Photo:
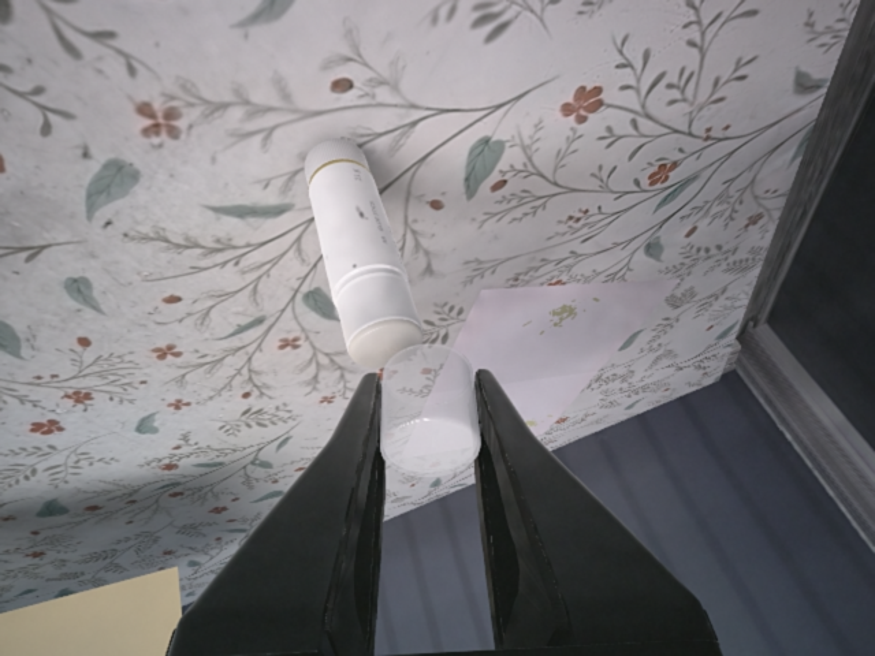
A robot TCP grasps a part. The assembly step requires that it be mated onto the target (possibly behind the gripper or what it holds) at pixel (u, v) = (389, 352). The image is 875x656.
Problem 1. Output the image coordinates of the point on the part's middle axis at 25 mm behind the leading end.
[430, 449]

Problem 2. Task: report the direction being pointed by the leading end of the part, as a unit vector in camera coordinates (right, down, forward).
[-0.04, -0.65, 0.76]

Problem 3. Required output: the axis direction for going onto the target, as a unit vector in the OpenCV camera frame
[-0.29, -0.78, 0.55]

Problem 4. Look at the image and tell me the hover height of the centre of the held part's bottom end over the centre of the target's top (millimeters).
11.1 mm

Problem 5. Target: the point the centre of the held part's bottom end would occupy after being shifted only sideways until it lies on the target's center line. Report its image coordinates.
[398, 383]

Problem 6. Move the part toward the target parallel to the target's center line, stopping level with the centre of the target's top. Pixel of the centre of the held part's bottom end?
[417, 345]

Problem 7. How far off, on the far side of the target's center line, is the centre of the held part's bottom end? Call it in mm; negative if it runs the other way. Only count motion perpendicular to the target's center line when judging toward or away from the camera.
1.1

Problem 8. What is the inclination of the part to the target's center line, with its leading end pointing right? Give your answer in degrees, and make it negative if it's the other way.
12

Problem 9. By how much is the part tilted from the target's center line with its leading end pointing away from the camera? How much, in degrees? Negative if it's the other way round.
16

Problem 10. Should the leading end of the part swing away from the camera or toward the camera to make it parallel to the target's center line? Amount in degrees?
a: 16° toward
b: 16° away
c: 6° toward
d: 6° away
a

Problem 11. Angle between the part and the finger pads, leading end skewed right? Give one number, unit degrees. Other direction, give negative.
0
